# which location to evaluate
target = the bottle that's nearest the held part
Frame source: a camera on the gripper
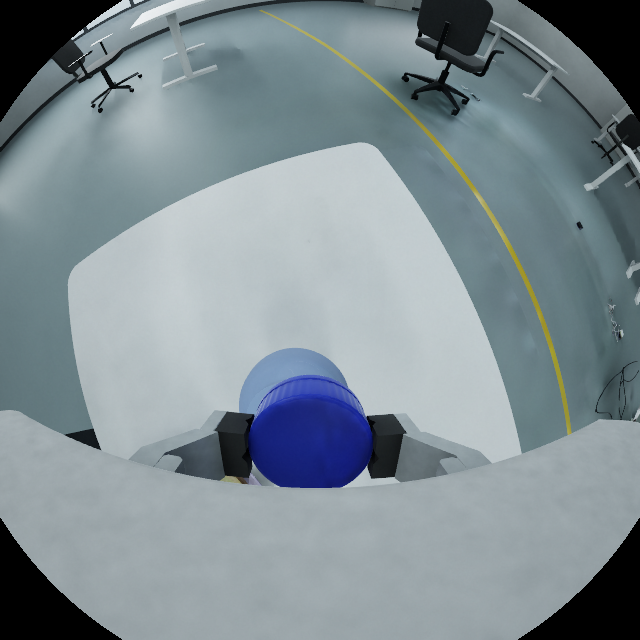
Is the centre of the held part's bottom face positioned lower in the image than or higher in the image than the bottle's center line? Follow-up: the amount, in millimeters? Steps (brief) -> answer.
Leading end at (310, 424), bottle at (288, 424)
Gap along the axis ≈ 7.4 mm
Pushed straight on, it lands at (310, 421)
Its miss has a component of 3.9 px toward the top of the picture
Scale that way ≈ 2.39 px/mm
Offset = 3.9 / 2.39 = 1.6 mm
=> 1.6 mm higher

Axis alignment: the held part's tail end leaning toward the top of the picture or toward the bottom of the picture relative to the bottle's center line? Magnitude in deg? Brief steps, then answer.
Leading end at (310, 424)
10 mm back along its center line: (310, 438)
If it were straight, that would be at (310, 431)
The difference has a component of 7.9 px toward the bottom of the picture
At about 2.8 px/mm, that's 7.9 / 2.8 = 2.8 mm
Its tail end leans asin(2.8 / 10) = 16° that way, so its leading end points toward the top of the picture
=> 16° down

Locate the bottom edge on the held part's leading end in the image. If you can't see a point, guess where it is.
(310, 466)

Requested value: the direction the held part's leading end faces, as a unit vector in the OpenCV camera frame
[-0.03, -0.10, 0.99]
